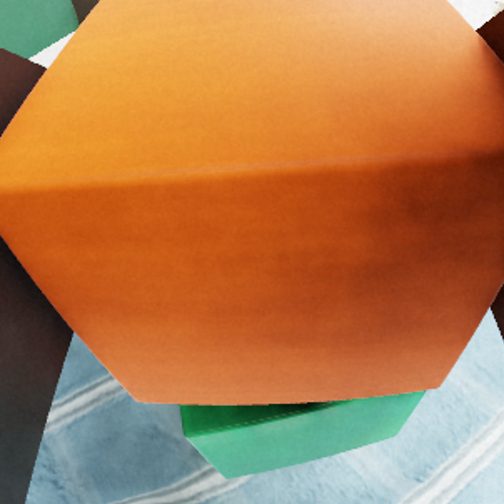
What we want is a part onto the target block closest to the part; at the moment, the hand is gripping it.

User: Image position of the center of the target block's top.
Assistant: (285, 299)
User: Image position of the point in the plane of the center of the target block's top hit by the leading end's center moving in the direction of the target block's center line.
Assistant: (286, 307)
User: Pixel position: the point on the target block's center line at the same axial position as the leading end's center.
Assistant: (282, 268)
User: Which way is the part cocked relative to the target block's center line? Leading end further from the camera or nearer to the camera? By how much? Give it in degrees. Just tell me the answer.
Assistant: 0°
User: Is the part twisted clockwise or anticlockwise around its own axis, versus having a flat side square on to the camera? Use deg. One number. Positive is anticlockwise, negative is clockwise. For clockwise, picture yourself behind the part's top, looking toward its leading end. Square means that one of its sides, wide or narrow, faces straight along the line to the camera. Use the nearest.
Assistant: -3
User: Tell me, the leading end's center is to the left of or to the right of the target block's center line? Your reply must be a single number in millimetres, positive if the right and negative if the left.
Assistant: 0.1
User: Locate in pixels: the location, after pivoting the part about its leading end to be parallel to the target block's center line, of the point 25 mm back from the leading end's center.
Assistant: (273, 180)
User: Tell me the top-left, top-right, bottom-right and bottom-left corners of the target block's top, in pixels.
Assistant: (160, 235), (357, 192), (443, 370), (181, 438)
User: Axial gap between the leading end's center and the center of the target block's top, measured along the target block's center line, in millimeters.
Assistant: 11.1 mm
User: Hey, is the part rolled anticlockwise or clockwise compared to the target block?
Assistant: clockwise
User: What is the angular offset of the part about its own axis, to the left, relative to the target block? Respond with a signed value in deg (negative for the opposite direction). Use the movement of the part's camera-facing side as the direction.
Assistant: 12
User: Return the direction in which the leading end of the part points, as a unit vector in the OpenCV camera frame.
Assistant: [0.10, 0.73, 0.67]
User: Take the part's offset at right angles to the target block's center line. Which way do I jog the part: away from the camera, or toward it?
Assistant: away
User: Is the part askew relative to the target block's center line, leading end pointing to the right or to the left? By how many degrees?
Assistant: 0°
